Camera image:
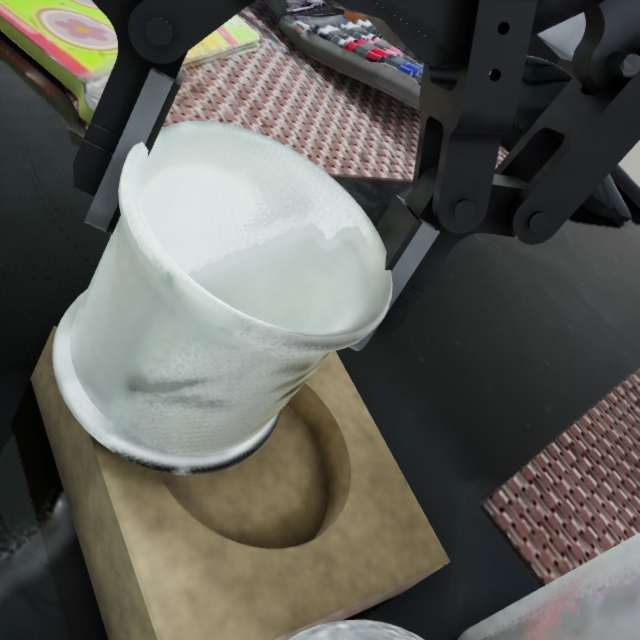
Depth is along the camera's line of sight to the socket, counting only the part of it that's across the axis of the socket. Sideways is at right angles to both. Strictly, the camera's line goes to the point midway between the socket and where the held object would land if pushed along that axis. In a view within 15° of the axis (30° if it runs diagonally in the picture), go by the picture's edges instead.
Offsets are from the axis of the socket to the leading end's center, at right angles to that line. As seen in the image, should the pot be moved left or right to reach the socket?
Right
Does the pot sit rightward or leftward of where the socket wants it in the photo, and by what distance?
Leftward, 30 mm
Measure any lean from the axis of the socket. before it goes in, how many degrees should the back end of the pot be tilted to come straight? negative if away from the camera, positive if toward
-1.9°
